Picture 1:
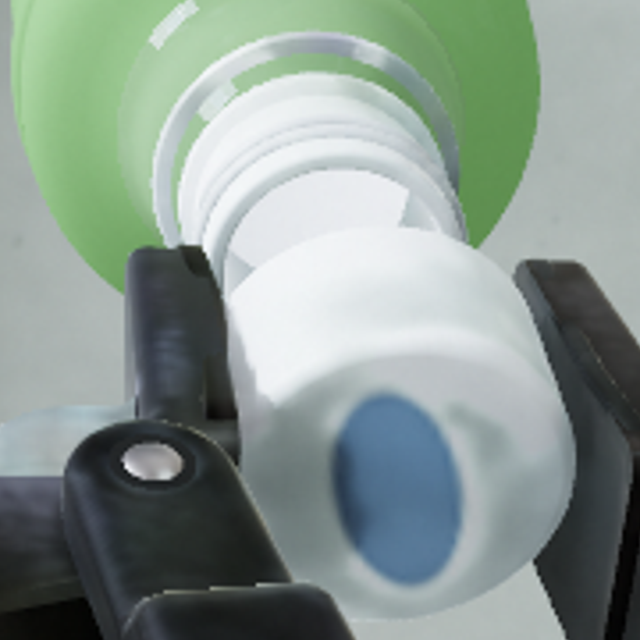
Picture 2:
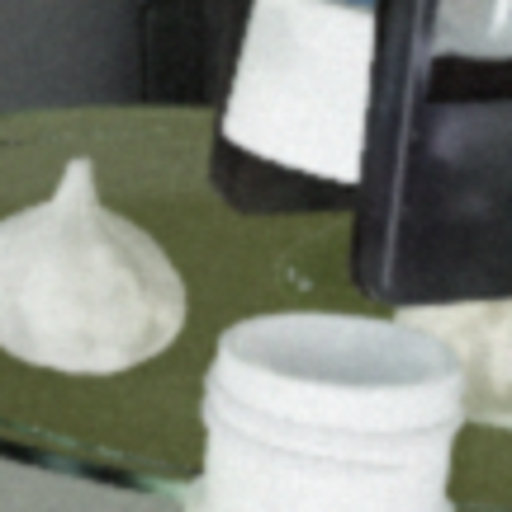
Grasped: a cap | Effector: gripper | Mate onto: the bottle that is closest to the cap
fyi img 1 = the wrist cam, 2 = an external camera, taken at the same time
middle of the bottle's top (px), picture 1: [336, 275]
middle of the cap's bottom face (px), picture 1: [368, 371]
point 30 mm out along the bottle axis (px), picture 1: [384, 423]
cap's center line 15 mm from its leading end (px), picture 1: [394, 477]
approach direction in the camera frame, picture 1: [-0.08, -0.43, 0.90]
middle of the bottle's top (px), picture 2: [341, 347]
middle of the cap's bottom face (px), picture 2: [363, 160]
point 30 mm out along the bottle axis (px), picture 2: [374, 76]
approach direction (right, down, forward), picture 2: [-0.13, 0.98, 0.15]
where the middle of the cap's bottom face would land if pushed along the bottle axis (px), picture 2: [340, 348]
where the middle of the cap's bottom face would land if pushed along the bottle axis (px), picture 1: [335, 274]
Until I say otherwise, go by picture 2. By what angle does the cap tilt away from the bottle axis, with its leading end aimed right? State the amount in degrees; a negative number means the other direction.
-6
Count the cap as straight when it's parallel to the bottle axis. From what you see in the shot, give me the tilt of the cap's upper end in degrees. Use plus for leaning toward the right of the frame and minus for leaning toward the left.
6°
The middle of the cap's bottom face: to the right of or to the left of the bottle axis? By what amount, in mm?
0 mm
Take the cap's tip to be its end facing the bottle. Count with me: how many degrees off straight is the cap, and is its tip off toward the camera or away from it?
4 degrees, toward the camera.
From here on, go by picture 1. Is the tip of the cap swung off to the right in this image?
Yes.
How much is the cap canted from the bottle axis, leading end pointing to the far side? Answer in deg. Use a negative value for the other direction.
-7
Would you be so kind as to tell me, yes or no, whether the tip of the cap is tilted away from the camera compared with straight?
No
